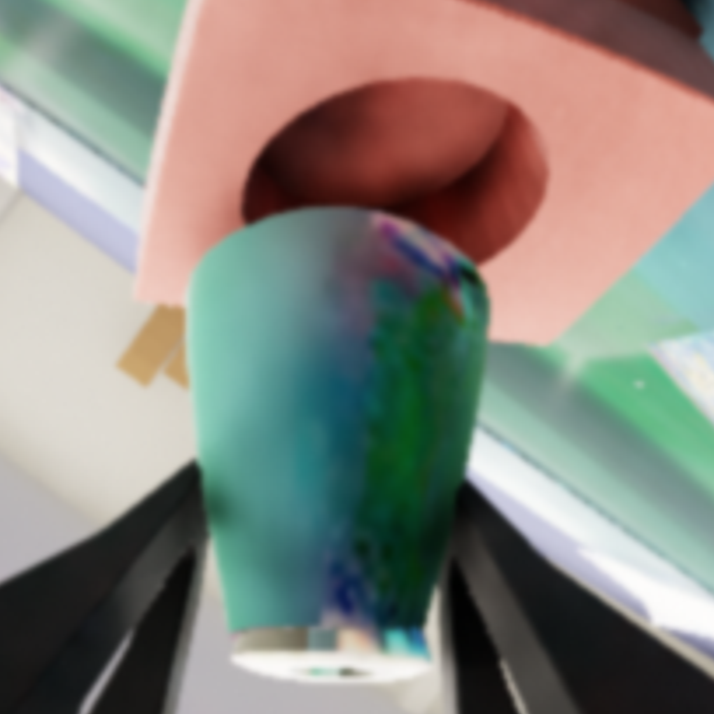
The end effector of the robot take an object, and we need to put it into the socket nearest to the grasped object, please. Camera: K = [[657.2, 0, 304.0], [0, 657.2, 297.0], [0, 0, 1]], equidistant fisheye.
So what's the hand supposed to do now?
Tilt the object's back end 7 degrees right and 6 degrees to the far side, pivoting on its leading end. Shift the object 16 mm right and 13 mm to the near side. Then push it straight in.

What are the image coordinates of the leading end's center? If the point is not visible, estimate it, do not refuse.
(337, 306)

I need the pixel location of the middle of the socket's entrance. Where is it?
(399, 203)

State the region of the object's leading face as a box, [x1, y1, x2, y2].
[197, 202, 478, 382]

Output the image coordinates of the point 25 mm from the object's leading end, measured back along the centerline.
(333, 411)

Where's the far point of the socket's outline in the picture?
(409, 291)

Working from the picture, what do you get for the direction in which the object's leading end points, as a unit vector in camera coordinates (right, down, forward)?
[0.06, -0.77, 0.64]

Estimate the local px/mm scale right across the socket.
4.9

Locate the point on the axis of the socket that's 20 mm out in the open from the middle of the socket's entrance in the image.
(418, 282)

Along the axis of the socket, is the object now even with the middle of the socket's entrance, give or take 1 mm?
No

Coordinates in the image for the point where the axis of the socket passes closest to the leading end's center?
(412, 256)

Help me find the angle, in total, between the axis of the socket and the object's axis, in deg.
10 degrees
